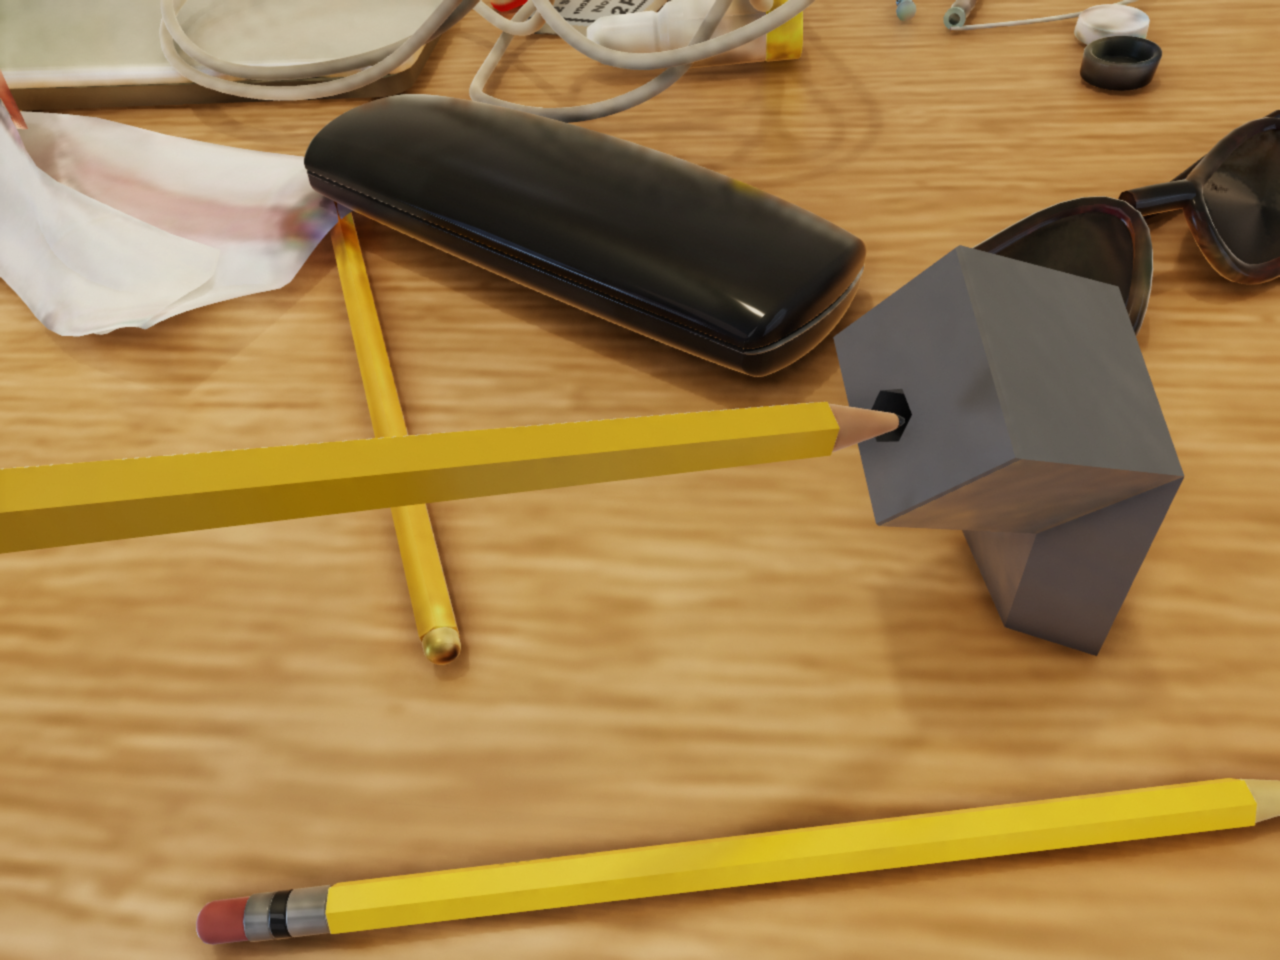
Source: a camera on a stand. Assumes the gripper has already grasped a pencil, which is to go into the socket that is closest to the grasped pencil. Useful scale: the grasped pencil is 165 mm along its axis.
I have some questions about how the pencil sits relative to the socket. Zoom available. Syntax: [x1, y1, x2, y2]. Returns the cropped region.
[720, 220, 1080, 580]
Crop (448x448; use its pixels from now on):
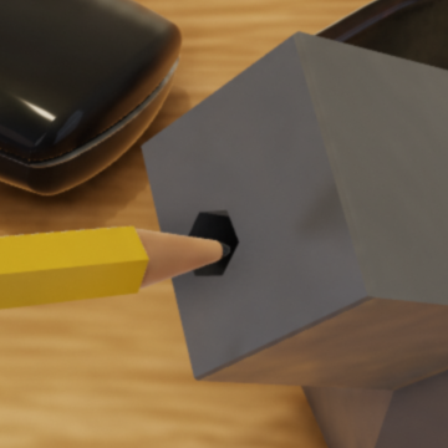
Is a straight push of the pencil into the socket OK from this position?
Not yet. Tilt the pencil's back end 9.3° up in the image, pivoting on its leading end. Shift the pencil 10.0 mm away from the camera. Then guide it straight in.
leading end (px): (228, 249)
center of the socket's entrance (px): (210, 243)
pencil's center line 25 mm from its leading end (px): (37, 268)
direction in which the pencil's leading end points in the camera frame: [0.86, -0.10, 0.50]
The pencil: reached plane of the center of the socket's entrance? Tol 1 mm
no
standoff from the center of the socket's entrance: 7.2 mm
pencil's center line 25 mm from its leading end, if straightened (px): (38, 225)
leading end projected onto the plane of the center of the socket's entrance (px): (275, 255)
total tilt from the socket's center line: 9.3°
